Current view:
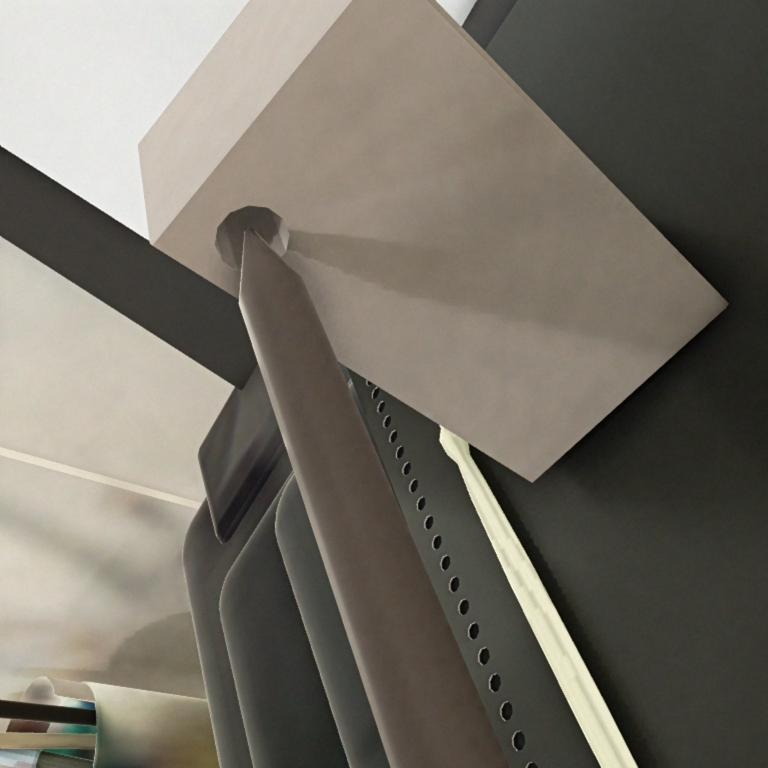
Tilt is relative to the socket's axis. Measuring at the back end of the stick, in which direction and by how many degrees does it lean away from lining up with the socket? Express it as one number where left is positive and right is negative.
-2°
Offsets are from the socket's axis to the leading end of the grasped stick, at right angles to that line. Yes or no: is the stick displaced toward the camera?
Yes
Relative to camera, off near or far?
Near
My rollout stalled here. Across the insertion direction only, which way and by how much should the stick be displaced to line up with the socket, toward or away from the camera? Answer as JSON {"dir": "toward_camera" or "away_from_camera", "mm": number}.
{"dir": "away_from_camera", "mm": 1.8}
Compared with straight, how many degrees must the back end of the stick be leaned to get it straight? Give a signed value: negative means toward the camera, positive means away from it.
-7°
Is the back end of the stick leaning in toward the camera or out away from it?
away
